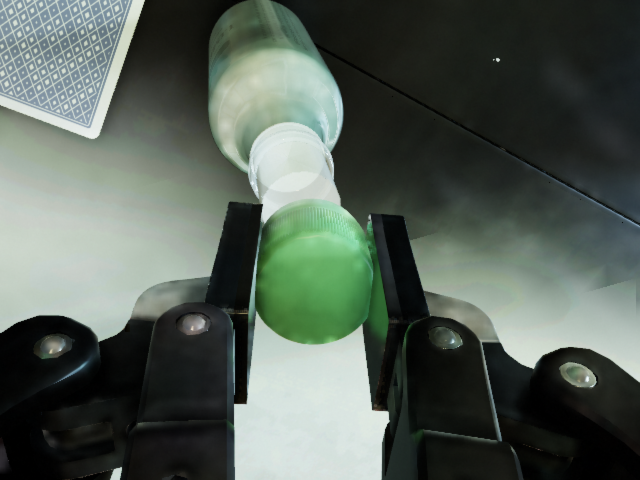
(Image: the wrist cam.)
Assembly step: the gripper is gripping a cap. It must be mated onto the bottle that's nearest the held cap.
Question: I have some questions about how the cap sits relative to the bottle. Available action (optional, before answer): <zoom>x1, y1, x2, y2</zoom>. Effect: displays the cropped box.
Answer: <zoom>210, 130, 500, 420</zoom>
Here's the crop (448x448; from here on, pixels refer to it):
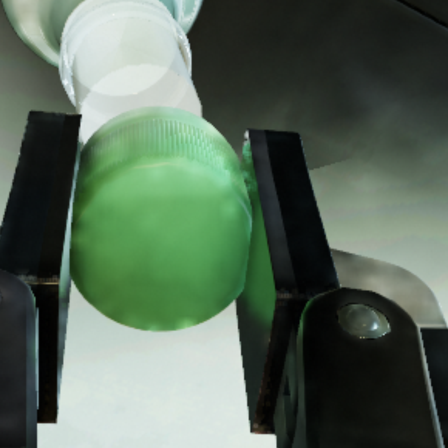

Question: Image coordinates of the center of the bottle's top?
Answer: [140, 120]

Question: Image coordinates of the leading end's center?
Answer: [156, 185]

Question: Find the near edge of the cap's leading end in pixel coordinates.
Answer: [137, 107]

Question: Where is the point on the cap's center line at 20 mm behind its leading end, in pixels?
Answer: [160, 240]

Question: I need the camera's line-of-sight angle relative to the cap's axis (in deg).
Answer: 21°

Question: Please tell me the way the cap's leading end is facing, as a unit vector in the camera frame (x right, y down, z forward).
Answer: [-0.04, -0.34, 0.94]

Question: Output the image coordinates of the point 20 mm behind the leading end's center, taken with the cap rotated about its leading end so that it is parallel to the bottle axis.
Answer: [177, 267]

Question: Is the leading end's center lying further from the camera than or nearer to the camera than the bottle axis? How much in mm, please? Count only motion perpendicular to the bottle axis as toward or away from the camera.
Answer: Nearer, 0.1 mm

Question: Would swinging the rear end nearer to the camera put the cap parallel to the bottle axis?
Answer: No

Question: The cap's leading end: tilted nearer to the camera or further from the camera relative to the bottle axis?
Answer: Further

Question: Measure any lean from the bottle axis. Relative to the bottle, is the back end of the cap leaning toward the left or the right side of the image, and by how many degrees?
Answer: Toward the left side, 4 degrees

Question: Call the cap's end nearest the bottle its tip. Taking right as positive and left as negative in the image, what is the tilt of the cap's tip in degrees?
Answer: 4°
